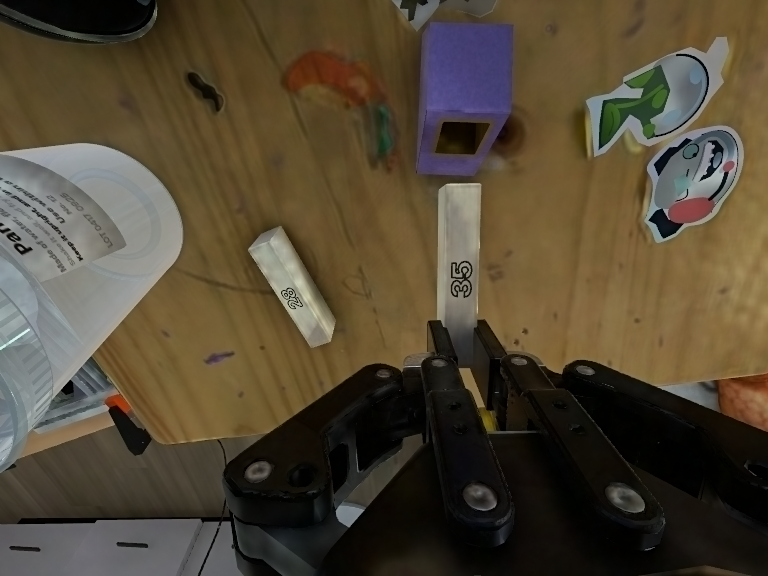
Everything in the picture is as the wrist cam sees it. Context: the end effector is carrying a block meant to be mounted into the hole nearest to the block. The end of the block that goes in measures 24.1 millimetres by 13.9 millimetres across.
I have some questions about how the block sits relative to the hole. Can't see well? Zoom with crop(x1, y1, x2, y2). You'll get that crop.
crop(300, 110, 640, 450)
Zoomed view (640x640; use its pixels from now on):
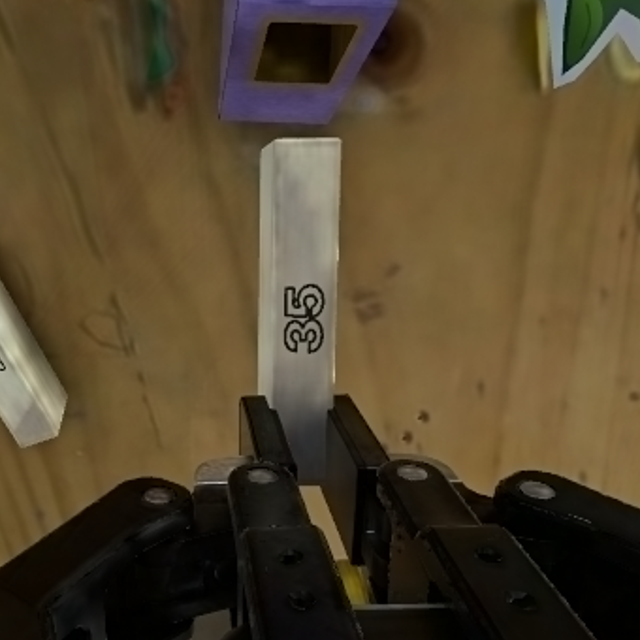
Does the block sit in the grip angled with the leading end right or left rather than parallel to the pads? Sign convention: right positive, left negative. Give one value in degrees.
0
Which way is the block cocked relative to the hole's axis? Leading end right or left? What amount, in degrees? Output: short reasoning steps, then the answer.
Leading end at (298, 143)
50 mm back along its center line: (293, 364)
If it were straight, that would be at (290, 369)
The difference has a component of 3.3 px right
At about 4.54 px/mm, that's 3.3 / 4.54 = 0.7 mm
Its rear end leans asin(0.7 / 50) = 1° that way, so its leading end points left
=> left, 1 deg
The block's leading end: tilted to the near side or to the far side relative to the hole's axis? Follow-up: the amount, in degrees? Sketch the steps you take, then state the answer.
If it were straight, the block would be seen about 71° from end-on
It's seen about 85° from end-on
Its rear end leans 85 - 71 = 14° to the far side, so its leading end points to the near side
=> near side, 14 deg
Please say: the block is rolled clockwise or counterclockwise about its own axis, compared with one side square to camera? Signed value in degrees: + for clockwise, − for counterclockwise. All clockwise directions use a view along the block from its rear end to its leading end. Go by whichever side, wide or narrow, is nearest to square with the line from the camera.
9
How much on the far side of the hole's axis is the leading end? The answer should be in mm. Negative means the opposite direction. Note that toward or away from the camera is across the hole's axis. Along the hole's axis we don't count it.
4.0
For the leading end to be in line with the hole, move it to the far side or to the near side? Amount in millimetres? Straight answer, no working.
near side, 4.0 mm
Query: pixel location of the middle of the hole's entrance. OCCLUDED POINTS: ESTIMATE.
(301, 55)
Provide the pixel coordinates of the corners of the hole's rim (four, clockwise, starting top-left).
(269, 21), (359, 24), (328, 84), (254, 81)
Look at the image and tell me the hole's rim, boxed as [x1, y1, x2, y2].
[254, 21, 359, 84]
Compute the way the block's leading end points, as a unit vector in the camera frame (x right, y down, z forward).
[-0.01, -0.99, -0.17]
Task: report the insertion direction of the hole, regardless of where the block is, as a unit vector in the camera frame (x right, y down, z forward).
[0.05, -1.00, 0.07]
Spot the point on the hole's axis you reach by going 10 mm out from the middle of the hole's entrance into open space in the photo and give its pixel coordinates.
(300, 100)
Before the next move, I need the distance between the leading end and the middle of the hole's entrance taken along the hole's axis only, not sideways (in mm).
18.1 mm
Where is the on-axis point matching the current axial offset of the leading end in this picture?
(298, 136)
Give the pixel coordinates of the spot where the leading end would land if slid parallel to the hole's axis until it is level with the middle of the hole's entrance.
(301, 63)
